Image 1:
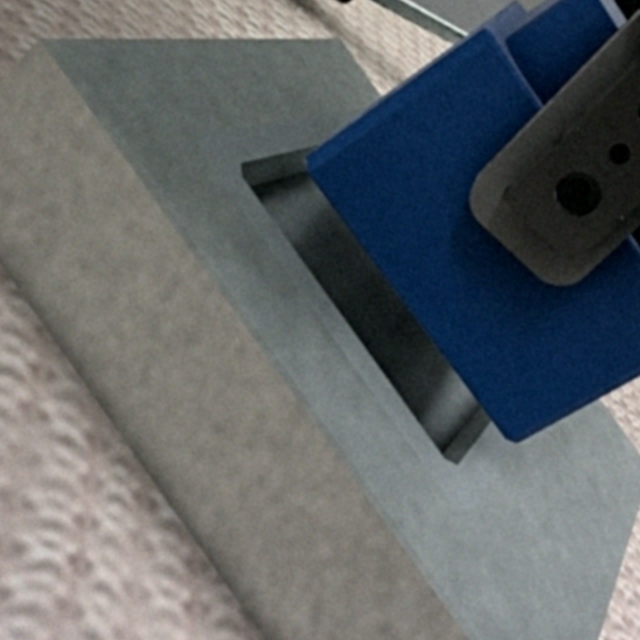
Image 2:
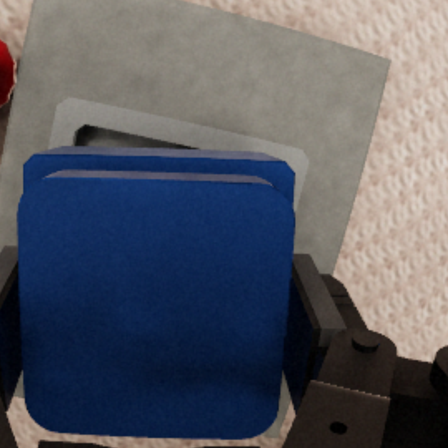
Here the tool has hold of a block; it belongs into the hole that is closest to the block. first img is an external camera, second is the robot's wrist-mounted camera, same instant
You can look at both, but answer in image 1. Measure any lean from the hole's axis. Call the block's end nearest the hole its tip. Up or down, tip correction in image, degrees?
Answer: Down 3°

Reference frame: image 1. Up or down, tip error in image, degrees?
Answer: Up 3°

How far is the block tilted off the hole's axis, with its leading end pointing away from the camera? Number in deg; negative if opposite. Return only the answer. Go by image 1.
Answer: -5

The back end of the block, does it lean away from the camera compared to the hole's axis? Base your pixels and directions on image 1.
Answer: Yes

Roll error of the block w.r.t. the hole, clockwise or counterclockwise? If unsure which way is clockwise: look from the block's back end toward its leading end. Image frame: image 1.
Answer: Counterclockwise
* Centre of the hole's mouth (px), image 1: [407, 276]
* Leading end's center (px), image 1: [436, 256]
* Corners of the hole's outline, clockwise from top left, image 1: [233, 164], [373, 132], [538, 359], [453, 471]
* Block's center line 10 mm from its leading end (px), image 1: [478, 229]
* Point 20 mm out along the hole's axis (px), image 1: [485, 219]
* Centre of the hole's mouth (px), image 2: [159, 250]
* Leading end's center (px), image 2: [158, 257]
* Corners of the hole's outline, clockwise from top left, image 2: [76, 122], [285, 168], [231, 362], [39, 327]
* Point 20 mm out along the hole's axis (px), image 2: [162, 272]
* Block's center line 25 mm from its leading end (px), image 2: [156, 281]
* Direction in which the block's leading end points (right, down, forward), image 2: [0.00, -0.20, 0.98]
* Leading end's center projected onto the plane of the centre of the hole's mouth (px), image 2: [157, 249]
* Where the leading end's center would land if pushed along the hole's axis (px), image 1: [409, 276]

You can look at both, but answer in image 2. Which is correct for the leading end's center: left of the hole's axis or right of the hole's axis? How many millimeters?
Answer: 0 mm
